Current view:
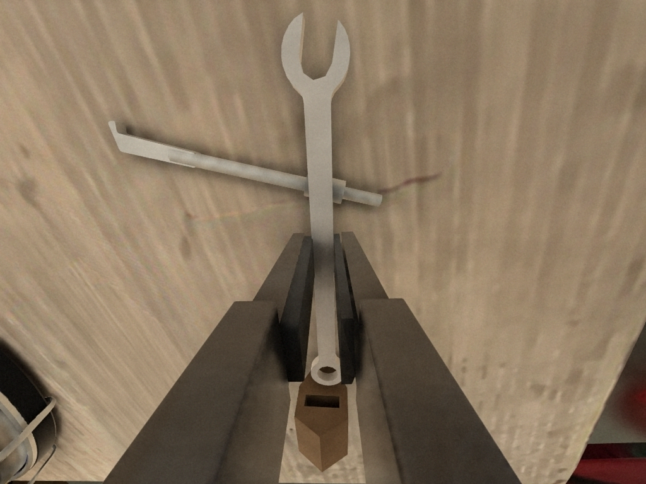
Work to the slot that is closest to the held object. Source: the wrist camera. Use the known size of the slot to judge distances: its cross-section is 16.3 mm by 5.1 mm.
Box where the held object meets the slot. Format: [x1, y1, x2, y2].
[240, 290, 410, 460]
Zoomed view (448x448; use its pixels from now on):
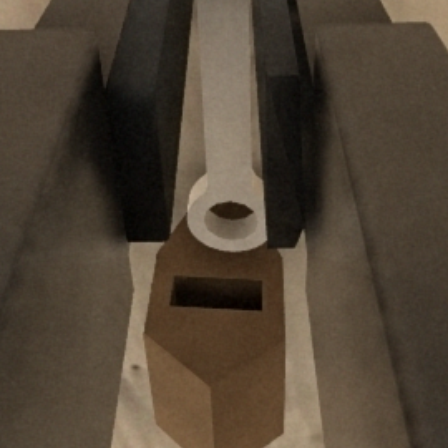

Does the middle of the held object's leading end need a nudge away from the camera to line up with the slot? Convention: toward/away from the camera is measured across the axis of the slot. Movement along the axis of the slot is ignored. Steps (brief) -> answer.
Leading end at [232, 241], slot at [216, 292]
Gap along the axis ≈ 10.9 mm
Pushed straight in, it lands at [234, 280]
Its miss has a component of 10.7 px away from the camera
Scale that way ≈ 5.94 px/mm
Offset = 10.7 / 5.94 = 1.8 mm
Final answer: no

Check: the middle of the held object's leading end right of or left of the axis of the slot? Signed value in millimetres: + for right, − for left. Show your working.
Leading end at [232, 241], slot at [216, 292]
Gap along the axis ≈ 10.9 mm
Pushed straight in, it lands at [234, 280]
Its miss has a component of 18.1 px right
Scale that way ≈ 5.53 px/mm
Offset = 18.1 / 5.53 = 3.3 mm
Final answer: +3.3

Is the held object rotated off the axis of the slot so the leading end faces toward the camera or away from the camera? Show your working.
If it were straight, the held object would be seen about 34° from end-on
It's seen about 35° from end-on
Its rear end leans 35 - 34 = 1° away from the camera, so its leading end points toward the camera
Final answer: toward

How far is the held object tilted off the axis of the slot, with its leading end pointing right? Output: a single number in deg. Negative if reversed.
0

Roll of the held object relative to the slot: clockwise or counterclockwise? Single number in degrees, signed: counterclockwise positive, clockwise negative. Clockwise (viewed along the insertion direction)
+1
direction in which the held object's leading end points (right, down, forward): [0.04, 0.93, 0.36]
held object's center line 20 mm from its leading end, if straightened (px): [229, 158]
